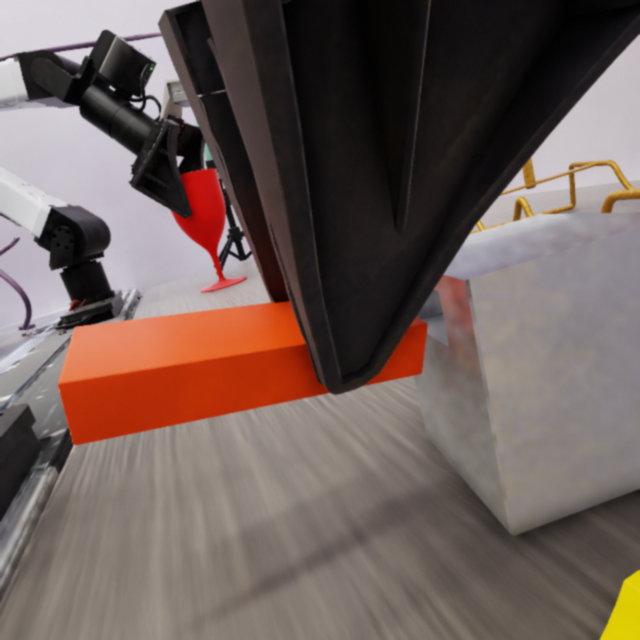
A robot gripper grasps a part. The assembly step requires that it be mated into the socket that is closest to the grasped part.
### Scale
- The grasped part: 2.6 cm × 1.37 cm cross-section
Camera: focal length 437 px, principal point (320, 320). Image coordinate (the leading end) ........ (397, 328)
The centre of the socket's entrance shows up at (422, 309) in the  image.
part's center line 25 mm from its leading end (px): (308, 343)
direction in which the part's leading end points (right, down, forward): [0.93, -0.13, 0.34]
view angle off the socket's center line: 71 deg
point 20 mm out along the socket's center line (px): (354, 330)
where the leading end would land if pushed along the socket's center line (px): (431, 318)
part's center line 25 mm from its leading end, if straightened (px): (307, 356)

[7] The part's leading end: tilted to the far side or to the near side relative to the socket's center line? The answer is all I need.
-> far side

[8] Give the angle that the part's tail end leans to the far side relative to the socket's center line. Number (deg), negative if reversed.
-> -15

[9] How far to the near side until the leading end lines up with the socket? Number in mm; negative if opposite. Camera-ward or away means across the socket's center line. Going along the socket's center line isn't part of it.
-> -4.5

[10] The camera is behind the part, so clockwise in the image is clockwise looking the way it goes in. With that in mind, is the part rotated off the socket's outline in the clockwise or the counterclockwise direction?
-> It's rotated off in the clockwise direction.

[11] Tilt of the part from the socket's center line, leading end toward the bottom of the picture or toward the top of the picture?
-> down

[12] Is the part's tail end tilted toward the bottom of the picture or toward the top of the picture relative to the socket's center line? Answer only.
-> up

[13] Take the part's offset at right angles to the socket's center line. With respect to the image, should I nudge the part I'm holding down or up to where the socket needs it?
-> up

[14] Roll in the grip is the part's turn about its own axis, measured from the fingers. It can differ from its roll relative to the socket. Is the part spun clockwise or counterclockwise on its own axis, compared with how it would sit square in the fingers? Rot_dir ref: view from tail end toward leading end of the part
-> counterclockwise

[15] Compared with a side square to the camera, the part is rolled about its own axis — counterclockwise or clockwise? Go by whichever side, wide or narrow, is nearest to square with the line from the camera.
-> clockwise
